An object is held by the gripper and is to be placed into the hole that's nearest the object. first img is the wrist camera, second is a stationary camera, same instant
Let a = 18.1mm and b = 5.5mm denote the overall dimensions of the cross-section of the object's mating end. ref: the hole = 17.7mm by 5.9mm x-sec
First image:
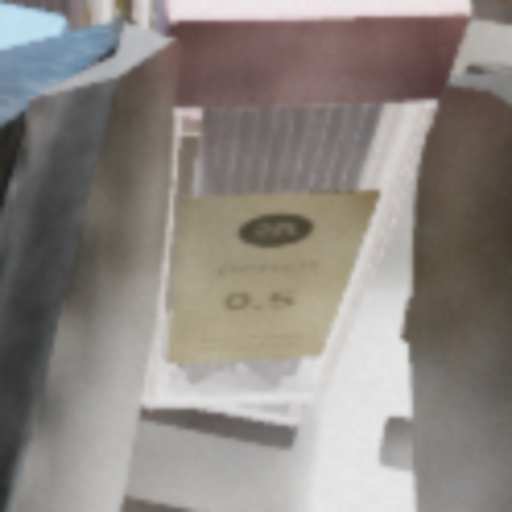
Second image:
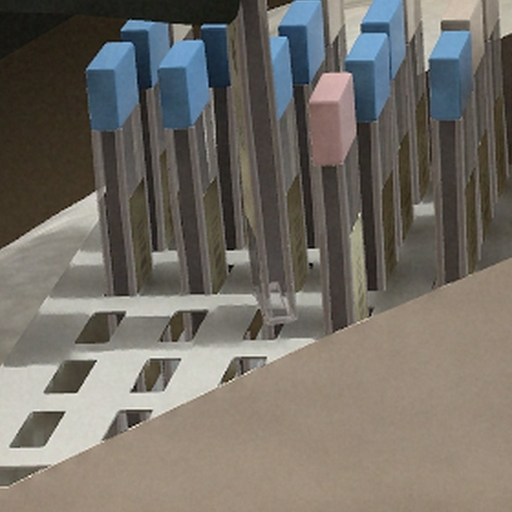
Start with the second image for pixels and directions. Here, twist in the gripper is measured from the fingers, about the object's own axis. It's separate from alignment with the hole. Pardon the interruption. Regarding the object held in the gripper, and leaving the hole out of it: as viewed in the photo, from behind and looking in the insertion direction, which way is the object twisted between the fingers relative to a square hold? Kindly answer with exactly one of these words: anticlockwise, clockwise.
anticlockwise
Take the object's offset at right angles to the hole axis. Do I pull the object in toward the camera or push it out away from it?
Push it out away from the camera, 1.8 mm.
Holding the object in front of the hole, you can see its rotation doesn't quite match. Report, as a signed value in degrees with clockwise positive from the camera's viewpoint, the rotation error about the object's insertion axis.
-16 degrees
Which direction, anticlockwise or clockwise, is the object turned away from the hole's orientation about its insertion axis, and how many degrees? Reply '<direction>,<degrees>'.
anticlockwise,16
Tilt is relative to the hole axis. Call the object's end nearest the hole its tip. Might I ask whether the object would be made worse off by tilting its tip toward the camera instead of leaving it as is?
No
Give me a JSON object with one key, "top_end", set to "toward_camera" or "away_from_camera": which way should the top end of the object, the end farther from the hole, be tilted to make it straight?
{"top_end": "away_from_camera"}
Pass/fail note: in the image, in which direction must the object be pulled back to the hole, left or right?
Left
